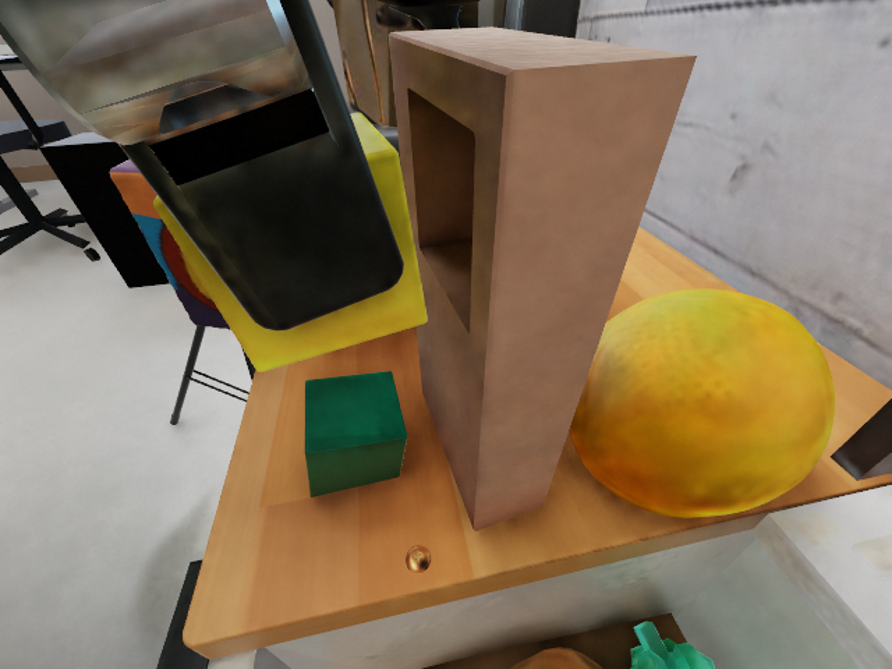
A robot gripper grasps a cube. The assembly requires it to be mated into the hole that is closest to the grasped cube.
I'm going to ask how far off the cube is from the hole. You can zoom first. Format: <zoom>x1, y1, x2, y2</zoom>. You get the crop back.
<zoom>190, 20, 600, 430</zoom>
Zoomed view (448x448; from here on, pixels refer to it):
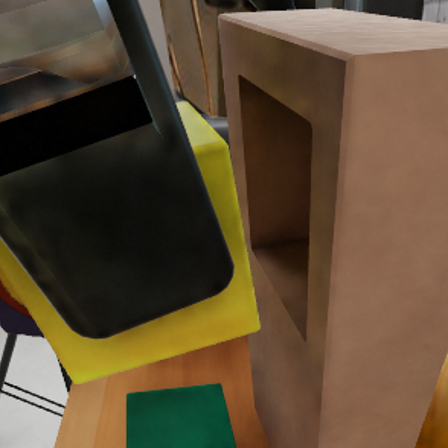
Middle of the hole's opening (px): [271, 207]
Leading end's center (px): [224, 213]
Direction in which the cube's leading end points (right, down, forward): [0.94, -0.29, 0.18]
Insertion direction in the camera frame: [0.95, -0.23, 0.23]
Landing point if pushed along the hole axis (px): [271, 205]
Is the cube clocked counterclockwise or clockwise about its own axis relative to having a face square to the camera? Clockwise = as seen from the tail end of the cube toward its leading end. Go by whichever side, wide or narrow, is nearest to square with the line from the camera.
Clockwise
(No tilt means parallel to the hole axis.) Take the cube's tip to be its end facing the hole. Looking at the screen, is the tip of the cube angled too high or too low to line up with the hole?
Too high
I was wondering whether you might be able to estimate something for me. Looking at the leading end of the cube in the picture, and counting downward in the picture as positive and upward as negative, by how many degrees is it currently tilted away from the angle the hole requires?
-4°
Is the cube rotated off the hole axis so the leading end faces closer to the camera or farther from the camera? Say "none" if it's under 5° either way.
none
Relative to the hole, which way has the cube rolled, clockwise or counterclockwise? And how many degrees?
2° counterclockwise
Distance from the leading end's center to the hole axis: 0 mm
